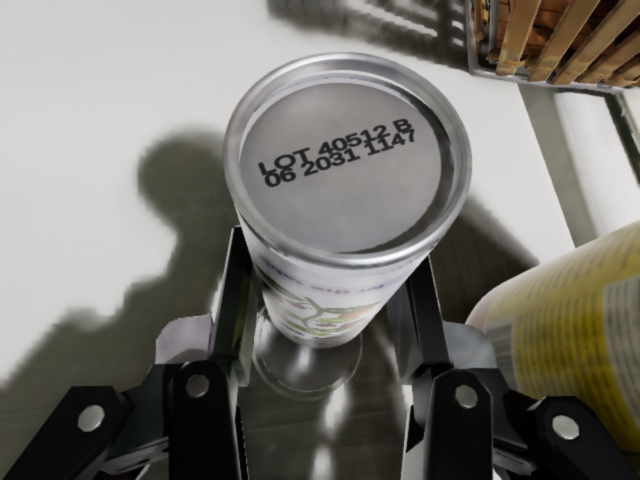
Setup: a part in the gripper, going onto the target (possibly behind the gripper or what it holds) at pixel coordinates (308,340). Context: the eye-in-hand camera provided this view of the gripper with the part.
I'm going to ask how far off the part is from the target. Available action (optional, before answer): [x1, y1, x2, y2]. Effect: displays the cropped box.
[180, 90, 570, 480]
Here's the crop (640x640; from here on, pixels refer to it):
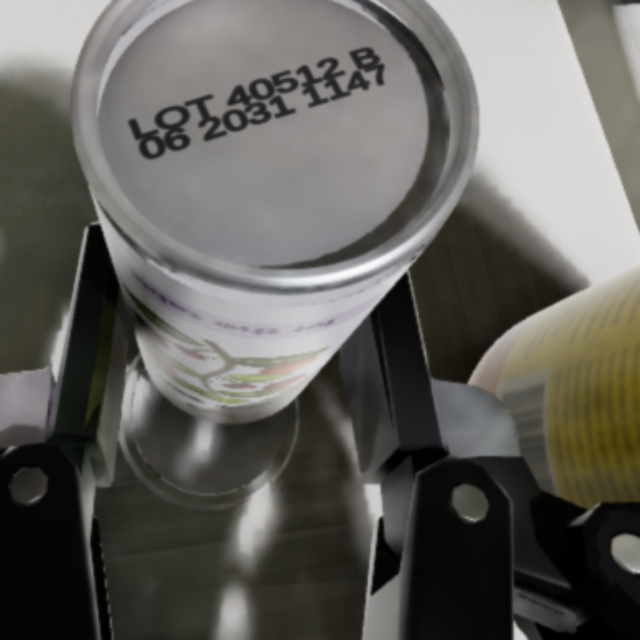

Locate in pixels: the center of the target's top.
(210, 410)

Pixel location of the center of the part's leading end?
(230, 330)

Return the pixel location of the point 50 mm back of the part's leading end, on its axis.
(247, 247)

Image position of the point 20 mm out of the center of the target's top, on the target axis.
(224, 397)

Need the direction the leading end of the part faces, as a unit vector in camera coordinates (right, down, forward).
[-0.05, 0.37, 0.93]

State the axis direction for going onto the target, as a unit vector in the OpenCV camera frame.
[-0.16, 0.35, 0.92]

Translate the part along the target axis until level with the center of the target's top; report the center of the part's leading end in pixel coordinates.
(228, 333)

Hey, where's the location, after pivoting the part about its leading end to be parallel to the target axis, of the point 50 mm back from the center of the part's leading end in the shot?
(283, 253)

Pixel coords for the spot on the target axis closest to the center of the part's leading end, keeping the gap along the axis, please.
(212, 409)

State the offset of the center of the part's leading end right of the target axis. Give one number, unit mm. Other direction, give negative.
4

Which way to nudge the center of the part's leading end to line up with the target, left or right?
left

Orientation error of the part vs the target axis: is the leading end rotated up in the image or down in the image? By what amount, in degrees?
down, 0.9°

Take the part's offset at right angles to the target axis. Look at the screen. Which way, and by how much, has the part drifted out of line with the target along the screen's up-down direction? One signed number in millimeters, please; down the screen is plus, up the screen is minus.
-17 mm

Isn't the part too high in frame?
Yes

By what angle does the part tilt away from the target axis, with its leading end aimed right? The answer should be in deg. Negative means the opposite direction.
6.3
